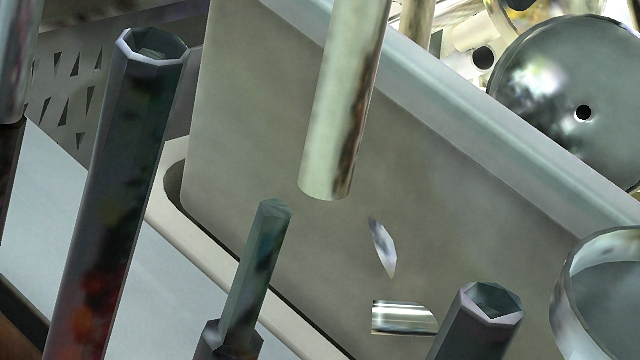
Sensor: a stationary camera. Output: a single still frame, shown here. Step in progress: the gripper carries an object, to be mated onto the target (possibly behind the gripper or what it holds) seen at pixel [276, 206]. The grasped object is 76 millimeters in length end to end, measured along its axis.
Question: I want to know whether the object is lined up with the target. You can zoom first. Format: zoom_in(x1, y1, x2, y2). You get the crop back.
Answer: zoom_in(230, 90, 440, 300)
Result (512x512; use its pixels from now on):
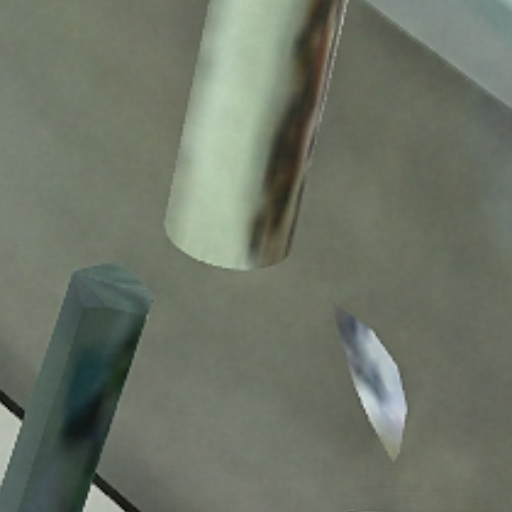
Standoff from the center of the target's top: 10.7 mm
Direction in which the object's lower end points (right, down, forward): [-0.18, 0.84, 0.51]
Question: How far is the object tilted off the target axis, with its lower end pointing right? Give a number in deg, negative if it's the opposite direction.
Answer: +5
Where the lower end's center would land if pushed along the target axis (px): [200, 323]
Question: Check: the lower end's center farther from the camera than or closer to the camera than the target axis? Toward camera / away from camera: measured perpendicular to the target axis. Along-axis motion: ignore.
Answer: Closer
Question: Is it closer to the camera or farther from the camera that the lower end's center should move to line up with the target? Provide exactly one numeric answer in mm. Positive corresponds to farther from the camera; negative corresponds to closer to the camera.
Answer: +2.2
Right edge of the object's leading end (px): [292, 248]
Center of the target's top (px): [112, 284]
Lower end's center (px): [228, 233]
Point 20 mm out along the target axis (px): [163, 113]
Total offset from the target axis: 9.5 mm
